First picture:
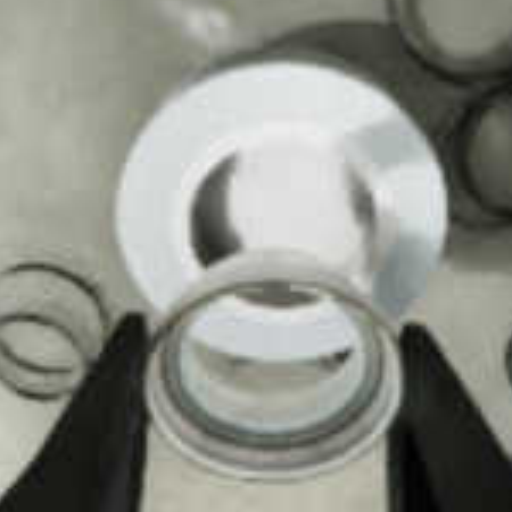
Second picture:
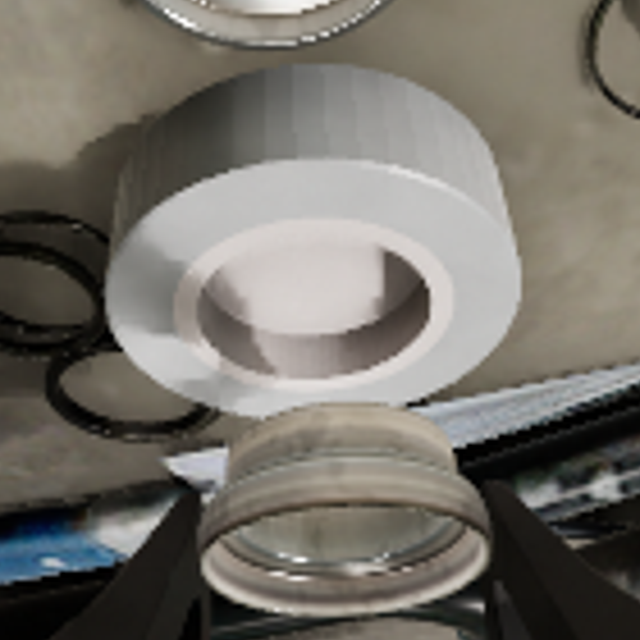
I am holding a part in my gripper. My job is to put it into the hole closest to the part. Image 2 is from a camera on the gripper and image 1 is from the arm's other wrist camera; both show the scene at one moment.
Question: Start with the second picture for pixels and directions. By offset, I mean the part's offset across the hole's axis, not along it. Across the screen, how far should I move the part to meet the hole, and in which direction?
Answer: 2.6 mm to the left
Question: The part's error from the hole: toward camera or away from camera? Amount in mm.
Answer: Toward camera, 5.0 mm.
